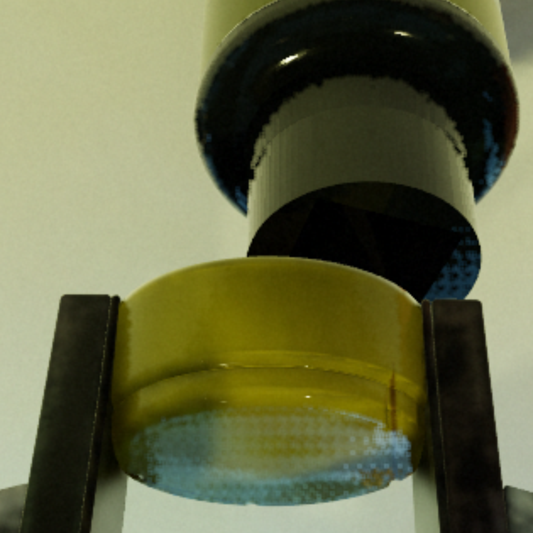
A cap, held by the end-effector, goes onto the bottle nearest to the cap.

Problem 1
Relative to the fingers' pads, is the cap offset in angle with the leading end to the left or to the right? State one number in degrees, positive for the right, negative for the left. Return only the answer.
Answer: -1

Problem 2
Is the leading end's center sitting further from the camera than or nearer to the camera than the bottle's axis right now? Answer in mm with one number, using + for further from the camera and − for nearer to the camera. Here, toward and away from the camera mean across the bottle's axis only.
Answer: -5

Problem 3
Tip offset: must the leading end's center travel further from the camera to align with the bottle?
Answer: Yes

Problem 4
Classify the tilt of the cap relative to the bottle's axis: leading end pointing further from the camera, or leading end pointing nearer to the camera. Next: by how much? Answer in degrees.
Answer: Nearer, 13 deg

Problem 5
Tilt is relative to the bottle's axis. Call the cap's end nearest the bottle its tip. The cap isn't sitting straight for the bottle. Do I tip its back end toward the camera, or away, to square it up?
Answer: Toward

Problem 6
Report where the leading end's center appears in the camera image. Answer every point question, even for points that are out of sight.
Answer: (270, 333)

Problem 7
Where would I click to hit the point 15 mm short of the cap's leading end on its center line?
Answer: (269, 444)

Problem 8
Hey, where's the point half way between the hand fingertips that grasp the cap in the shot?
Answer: (271, 338)

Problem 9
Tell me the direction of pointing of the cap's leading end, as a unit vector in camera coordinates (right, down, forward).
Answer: [-0.01, -0.91, 0.42]

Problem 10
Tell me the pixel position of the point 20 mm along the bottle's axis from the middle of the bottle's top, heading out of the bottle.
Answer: (369, 382)

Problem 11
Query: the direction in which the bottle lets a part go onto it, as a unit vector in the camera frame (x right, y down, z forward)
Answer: [-0.02, -0.78, 0.62]

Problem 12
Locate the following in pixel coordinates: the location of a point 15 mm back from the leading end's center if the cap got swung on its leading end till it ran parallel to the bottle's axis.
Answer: (268, 431)

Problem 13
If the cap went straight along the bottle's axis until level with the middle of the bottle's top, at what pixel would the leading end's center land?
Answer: (271, 245)
